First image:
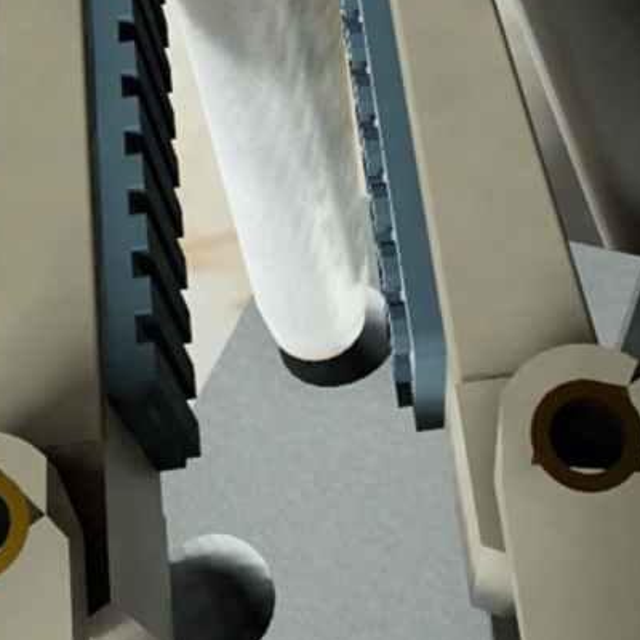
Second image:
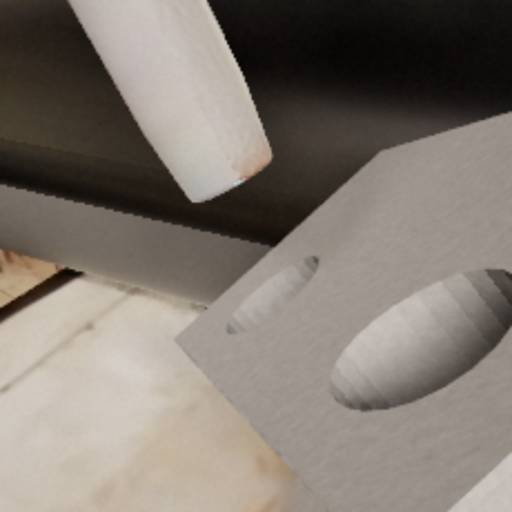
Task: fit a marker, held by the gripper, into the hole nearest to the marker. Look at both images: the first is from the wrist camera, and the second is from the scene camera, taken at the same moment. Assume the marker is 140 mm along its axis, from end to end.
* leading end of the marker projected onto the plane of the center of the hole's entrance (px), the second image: (311,280)
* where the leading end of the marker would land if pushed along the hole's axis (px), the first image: (341,388)
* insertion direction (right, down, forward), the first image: [0.19, 0.68, 0.71]
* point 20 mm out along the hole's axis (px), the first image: (307,249)
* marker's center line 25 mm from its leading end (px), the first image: (298,225)
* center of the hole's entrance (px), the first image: (336,332)
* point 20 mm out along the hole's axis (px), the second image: (185,197)
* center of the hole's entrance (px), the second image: (269,296)
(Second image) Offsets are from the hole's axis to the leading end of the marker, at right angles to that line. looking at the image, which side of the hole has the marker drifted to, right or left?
right
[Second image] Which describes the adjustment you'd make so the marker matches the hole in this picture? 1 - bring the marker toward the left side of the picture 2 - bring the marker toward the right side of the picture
1
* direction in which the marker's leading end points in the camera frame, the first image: [0.07, 0.57, 0.82]
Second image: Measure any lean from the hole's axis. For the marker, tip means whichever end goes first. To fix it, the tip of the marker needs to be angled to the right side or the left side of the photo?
It needs to be angled to the right side.
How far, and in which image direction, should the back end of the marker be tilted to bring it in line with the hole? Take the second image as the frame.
10.8° to the left
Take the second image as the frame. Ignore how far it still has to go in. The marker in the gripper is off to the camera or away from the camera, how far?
To the camera, 7 mm.
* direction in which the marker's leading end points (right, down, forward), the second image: [0.50, 0.82, 0.27]
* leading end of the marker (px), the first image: (316,317)
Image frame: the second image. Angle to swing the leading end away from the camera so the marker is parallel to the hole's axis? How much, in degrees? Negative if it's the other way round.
-3.6
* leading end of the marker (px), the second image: (232,184)
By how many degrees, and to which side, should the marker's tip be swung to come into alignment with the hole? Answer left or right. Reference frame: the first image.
4.0 degrees, right
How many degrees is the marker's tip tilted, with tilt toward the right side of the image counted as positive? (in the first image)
-4.0°
